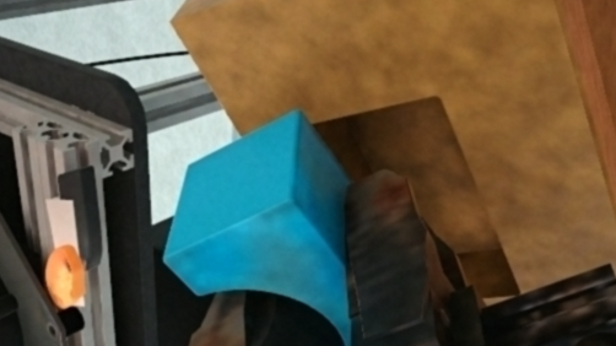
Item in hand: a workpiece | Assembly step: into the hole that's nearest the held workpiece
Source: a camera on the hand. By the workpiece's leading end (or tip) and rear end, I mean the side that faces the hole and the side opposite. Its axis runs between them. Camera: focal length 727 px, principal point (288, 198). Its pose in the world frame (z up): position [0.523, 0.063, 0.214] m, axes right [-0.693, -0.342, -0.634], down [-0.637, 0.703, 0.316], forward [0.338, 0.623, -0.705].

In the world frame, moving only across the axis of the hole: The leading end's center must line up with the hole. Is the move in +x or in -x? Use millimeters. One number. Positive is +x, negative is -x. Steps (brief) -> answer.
Move right ≈ 22.1 mm, along [-0.88, -0.20, -0.44]
Move away from the camera ≈ -0.4 mm, along [-0.11, 0.97, -0.23]
x: 22.1 × -0.88 + -0.4 × -0.11 = -19.4 mm
Final answer: -19.4

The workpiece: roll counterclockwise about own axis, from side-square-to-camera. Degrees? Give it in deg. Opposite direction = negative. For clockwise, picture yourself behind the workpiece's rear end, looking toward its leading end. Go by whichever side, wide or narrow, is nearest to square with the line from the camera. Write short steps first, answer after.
Across its leading end, its midline runs from (264, 255) to (372, 208)
Square to the camera, that would run from (253, 230) to (380, 234)
So it's rolled about 32° counterclockwise
Final answer: 32

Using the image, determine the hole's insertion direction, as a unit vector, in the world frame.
[0.47, -0.15, -0.87]

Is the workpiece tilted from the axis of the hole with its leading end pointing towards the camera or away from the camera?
Away

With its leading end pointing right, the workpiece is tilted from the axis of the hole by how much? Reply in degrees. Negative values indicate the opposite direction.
-12

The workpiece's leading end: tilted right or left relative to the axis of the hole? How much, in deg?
12° left

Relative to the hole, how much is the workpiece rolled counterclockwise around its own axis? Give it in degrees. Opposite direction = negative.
6

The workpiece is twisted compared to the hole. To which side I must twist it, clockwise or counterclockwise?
Clockwise

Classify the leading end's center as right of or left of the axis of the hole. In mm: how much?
22.1 mm left

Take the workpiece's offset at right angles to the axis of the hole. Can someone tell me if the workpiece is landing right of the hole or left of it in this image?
It's landing left of it.

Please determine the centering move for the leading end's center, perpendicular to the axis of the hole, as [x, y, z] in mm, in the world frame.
[-19.3, -4.9, -9.5]

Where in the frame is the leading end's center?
(316, 232)

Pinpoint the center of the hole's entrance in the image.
(420, 214)

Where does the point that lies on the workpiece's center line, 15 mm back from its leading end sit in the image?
(315, 279)

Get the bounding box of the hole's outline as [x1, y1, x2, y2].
[307, 94, 521, 304]

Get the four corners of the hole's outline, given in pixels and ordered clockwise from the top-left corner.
(307, 125), (439, 94), (521, 295), (406, 304)

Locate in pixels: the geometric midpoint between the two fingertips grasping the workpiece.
(342, 246)

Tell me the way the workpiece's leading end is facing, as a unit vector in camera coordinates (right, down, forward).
[0.05, -0.63, 0.77]

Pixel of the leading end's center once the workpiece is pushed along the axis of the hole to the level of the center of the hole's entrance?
(331, 190)

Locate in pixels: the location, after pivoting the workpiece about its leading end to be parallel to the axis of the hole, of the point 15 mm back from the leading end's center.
(299, 281)
